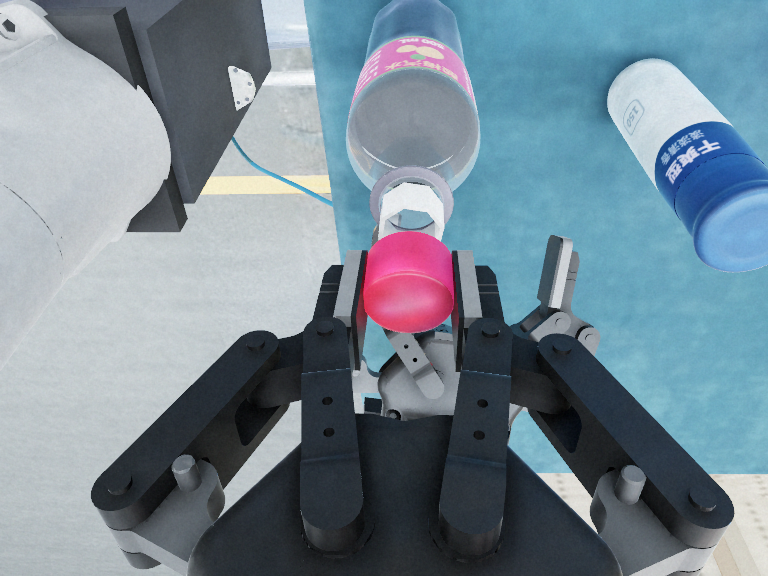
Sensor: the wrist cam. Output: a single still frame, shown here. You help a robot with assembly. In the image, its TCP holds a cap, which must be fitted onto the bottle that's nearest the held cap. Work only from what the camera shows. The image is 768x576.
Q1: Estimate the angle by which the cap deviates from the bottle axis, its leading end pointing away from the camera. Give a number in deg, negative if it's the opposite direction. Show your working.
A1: Leading end at (409, 265)
10 mm back along its center line: (408, 285)
If it were straight, that would be at (409, 283)
The difference has a component of 1.9 px away from the camera
At about 2.33 px/mm, that's 1.9 / 2.33 = 0.8 mm
Its back end leans asin(0.8 / 10) = 5° that way, so its leading end points towards the camera
Answer: -5
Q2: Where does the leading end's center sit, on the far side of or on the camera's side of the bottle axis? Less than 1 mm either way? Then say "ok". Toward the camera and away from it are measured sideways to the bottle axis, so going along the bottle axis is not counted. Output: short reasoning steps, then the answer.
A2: Leading end at (409, 265), bottle at (410, 233)
Gap along the axis ≈ 15.9 mm
Pushed straight on, it lands at (410, 238)
Its miss has a component of 5.1 px away from the camera
Scale that way ≈ 2.27 px/mm
Offset = 5.1 / 2.27 = 2.2 mm
Answer: Far side
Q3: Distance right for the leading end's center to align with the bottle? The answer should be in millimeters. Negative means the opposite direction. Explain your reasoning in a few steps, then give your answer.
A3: Leading end at (409, 265), bottle at (410, 233)
Gap along the axis ≈ 15.9 mm
Pushed straight on, it lands at (410, 238)
Its miss has a component of 0.4 px left
Scale that way ≈ 2.75 px/mm
Offset = 0.4 / 2.75 = 0.1 mm
Answer: 0.1
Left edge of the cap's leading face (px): (366, 263)
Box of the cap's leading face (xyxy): [366, 231, 452, 295]
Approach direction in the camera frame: [0.05, -0.64, 0.77]
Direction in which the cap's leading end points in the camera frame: [0.06, -0.70, 0.71]
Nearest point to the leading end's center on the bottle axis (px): (410, 259)
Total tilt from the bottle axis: 5 deg
